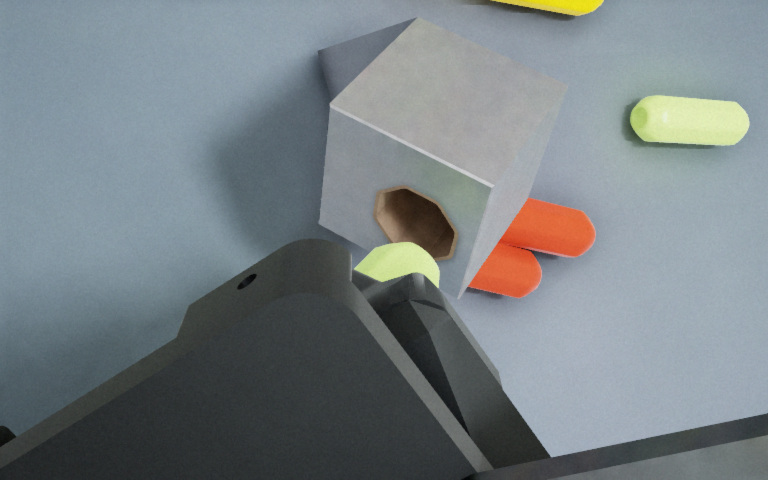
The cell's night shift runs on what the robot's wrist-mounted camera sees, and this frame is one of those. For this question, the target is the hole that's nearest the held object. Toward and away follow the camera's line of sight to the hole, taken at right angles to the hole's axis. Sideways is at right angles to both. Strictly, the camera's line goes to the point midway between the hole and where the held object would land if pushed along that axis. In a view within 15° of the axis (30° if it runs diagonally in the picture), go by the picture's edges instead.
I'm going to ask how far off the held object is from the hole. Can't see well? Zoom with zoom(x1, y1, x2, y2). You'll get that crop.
zoom(330, 110, 570, 350)
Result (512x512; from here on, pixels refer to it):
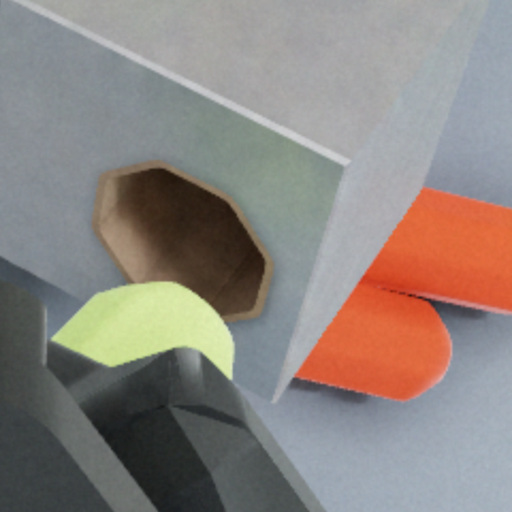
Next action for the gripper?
Swing the held object's rear end 6° to the right and 13° nearer to the camera, pivoting on its leading end. Move the held object 6.3 mm to the left and 7.9 mm further from the camera. Then guide it straight in.
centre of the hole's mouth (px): (180, 245)
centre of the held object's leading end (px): (194, 319)
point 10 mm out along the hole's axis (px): (137, 299)
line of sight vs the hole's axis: 51°
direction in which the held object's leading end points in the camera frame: [0.65, -0.65, 0.40]
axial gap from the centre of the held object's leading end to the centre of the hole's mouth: 13.1 mm
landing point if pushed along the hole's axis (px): (251, 244)
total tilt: 14°
